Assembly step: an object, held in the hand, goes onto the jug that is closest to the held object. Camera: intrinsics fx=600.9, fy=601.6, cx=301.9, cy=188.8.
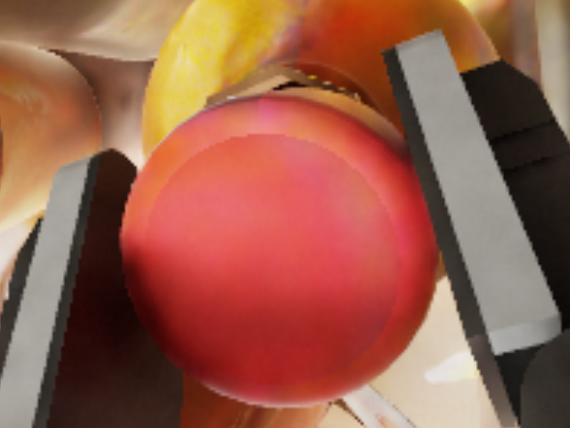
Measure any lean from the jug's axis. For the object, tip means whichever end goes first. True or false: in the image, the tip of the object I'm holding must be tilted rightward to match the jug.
False
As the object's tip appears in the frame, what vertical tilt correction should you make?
Tip tilted down
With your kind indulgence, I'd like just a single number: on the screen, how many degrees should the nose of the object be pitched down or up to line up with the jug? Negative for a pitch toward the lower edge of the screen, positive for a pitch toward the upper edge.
-3°
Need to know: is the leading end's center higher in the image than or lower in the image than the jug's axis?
lower
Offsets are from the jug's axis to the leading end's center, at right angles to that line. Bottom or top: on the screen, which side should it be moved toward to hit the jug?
top
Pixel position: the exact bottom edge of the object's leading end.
(303,334)
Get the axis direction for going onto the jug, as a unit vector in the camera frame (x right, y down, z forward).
[0.12, -0.15, 0.98]
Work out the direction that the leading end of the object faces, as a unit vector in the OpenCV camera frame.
[0.16, -0.19, 0.97]
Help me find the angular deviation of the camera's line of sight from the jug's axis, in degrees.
11
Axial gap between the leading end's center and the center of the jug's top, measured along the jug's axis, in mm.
Can't tell exactly from nearly end-on: about 0 to 7 mm. A side view would settle it.
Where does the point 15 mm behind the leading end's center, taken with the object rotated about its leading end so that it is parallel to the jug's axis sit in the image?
(287,240)
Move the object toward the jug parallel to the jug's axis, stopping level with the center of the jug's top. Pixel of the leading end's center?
(306,210)
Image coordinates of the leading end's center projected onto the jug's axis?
(277,172)
